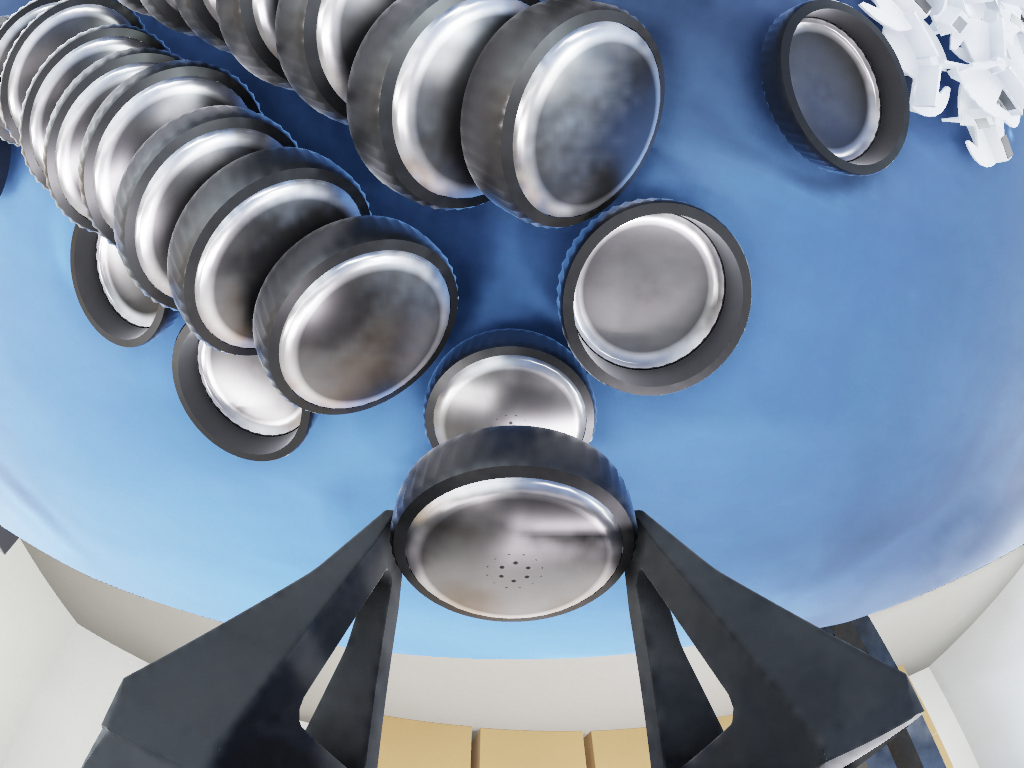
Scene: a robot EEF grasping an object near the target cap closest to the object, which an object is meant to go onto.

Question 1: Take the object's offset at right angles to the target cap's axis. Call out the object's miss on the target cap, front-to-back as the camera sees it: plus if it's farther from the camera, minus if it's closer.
+1.9 mm
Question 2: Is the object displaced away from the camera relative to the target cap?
Yes
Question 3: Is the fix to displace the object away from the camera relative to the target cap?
No
